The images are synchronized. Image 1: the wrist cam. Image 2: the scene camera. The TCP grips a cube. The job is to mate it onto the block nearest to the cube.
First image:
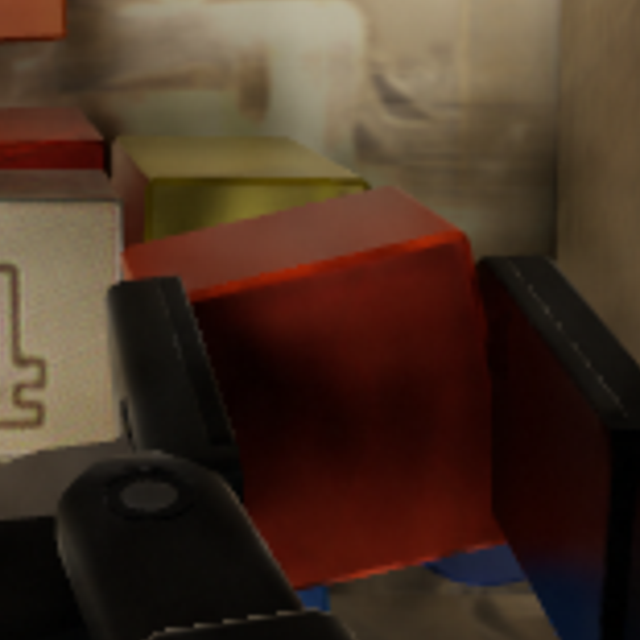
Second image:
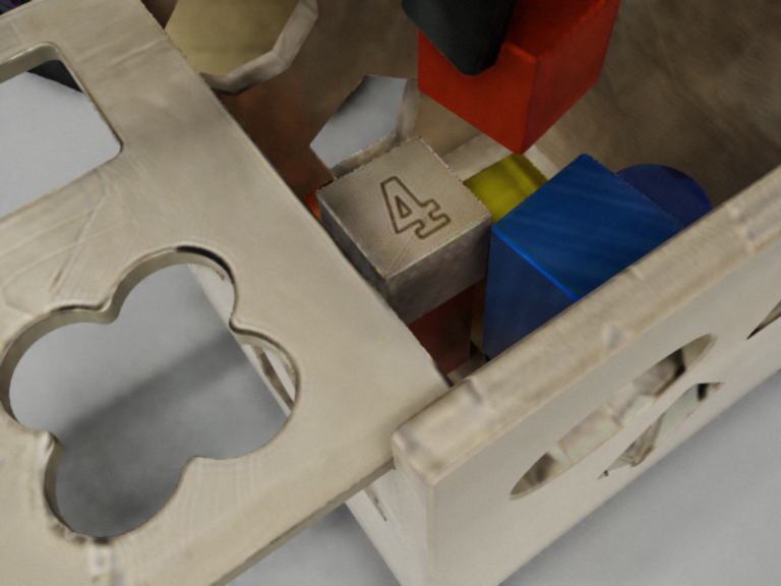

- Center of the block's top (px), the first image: (256, 290)
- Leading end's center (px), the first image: (286, 350)
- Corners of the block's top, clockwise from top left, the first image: (145, 175), (374, 178), (366, 403), (140, 401)
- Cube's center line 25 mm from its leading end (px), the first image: (333, 419)
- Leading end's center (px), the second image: (508, 85)
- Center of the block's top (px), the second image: (509, 204)
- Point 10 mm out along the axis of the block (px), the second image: (512, 180)
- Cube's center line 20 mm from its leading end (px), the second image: (518, 13)
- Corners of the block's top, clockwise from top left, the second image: (435, 194), (518, 146), (586, 214), (499, 267)
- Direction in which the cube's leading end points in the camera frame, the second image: [0.03, 0.47, 0.88]
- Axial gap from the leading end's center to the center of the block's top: 44.5 mm
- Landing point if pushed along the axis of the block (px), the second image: (495, 206)
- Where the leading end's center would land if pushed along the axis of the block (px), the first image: (228, 277)
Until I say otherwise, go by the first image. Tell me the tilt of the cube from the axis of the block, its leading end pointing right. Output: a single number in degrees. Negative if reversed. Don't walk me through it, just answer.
0
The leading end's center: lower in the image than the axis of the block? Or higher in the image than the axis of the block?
Higher
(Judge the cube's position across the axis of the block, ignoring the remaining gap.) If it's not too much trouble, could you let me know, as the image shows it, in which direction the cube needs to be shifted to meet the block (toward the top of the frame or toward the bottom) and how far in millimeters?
Toward the bottom of the frame, 1.6 mm
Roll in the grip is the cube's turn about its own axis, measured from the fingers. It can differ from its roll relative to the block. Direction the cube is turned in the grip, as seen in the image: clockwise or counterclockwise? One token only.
counterclockwise
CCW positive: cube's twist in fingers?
+10°
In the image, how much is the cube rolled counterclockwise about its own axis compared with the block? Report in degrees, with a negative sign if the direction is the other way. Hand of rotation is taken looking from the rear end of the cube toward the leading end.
14
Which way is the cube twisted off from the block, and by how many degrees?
Counterclockwise, 14°
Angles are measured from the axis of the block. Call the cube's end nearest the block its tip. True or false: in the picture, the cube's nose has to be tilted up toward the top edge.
False
